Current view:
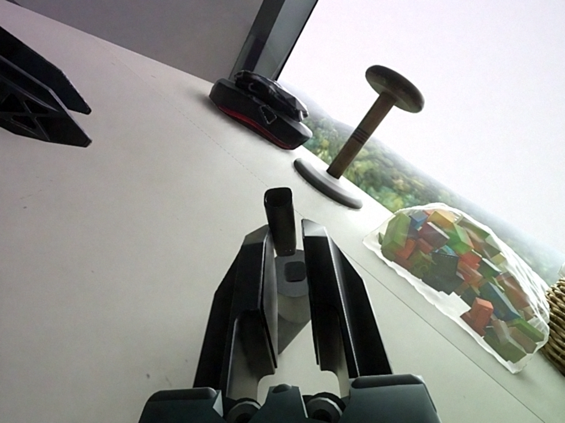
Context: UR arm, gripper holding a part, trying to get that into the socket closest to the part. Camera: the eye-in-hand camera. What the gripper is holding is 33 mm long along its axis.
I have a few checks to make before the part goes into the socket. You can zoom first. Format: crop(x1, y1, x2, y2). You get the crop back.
crop(210, 150, 360, 300)
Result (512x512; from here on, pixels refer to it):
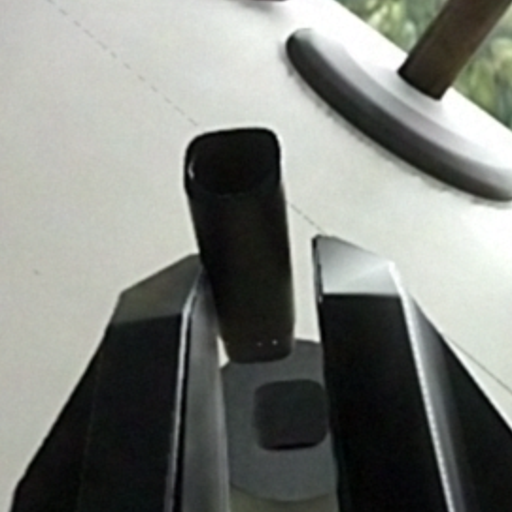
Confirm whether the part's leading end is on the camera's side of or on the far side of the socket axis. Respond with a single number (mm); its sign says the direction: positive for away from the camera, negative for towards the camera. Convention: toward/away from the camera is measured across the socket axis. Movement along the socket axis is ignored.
2.7
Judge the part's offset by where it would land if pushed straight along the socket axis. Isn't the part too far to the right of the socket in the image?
No
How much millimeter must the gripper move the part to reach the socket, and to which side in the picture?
2.9 mm to the right
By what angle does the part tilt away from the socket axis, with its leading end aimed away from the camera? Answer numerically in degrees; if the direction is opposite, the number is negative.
1
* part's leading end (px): (259, 333)
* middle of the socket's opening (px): (289, 414)
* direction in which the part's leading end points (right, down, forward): [0.09, 0.65, 0.75]
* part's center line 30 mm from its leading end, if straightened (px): (239, 178)
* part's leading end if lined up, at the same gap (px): (283, 348)
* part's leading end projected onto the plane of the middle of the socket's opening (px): (267, 400)
